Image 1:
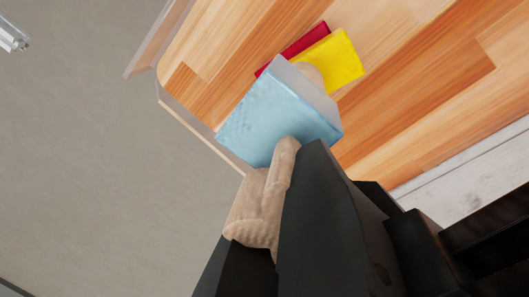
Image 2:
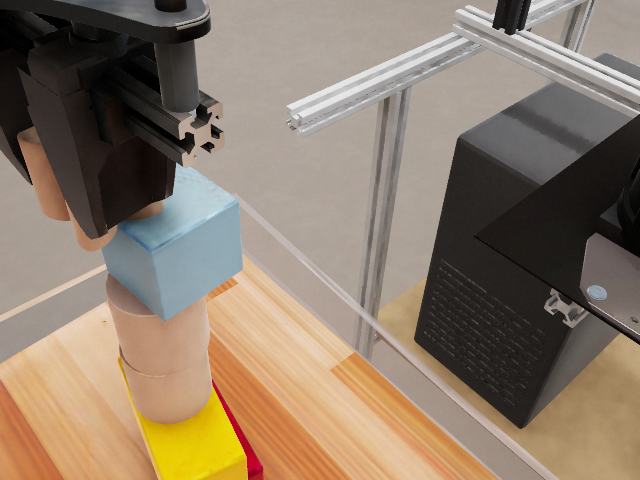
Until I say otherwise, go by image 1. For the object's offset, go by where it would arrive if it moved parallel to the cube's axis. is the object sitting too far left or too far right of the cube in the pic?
too far right

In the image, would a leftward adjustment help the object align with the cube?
Yes

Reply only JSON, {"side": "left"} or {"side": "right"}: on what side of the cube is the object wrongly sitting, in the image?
{"side": "right"}

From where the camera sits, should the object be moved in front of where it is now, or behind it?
in front

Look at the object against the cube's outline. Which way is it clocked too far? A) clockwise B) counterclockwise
B

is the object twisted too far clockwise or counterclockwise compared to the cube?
counterclockwise
